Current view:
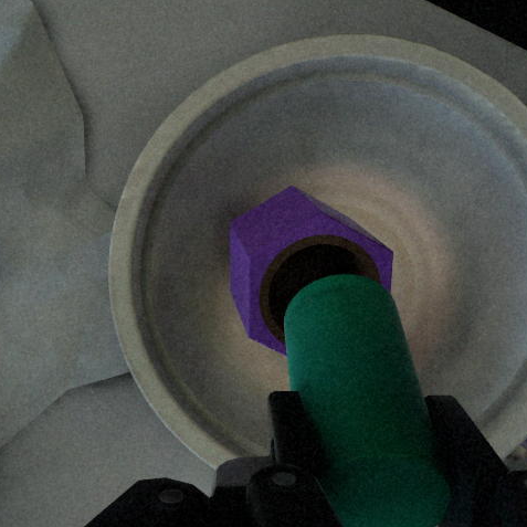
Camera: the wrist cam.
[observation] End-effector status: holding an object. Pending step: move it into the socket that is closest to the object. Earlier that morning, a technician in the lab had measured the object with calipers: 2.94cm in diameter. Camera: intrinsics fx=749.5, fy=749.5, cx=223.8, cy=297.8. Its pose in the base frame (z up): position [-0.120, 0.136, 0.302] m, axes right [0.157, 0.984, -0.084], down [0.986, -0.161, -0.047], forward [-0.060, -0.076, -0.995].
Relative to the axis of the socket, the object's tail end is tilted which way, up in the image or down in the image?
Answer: Down
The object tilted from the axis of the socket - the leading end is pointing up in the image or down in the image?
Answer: Up
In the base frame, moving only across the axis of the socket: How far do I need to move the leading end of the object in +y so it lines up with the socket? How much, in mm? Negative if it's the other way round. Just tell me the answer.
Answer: -0.4
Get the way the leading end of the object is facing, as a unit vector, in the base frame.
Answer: [-0.64, 0.03, -0.77]
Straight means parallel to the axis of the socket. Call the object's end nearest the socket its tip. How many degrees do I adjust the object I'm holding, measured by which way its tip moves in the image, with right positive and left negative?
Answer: -6°
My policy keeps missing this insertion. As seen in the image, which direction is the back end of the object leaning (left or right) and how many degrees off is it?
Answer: Left, 6 degrees
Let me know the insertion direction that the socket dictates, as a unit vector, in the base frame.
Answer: [-0.38, -0.13, -0.91]
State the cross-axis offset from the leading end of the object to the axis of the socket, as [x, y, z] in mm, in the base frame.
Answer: [-0.1, -0.4, 0.1]
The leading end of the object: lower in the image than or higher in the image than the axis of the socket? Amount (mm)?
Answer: 0.0 mm
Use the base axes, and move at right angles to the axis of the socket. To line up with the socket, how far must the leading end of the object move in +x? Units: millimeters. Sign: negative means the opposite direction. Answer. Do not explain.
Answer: -0.1
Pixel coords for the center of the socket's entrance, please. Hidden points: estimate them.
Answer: [320, 295]
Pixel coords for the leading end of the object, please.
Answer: [340, 319]
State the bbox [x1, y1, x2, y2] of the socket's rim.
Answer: [268, 244, 371, 344]
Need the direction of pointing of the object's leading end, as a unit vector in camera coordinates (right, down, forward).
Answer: [0.00, -0.60, 0.80]
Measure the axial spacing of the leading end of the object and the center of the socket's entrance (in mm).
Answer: 20.1 mm
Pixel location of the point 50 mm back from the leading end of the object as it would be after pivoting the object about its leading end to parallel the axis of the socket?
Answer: [405, 405]
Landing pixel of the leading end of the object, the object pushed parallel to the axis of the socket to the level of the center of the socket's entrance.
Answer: [322, 295]
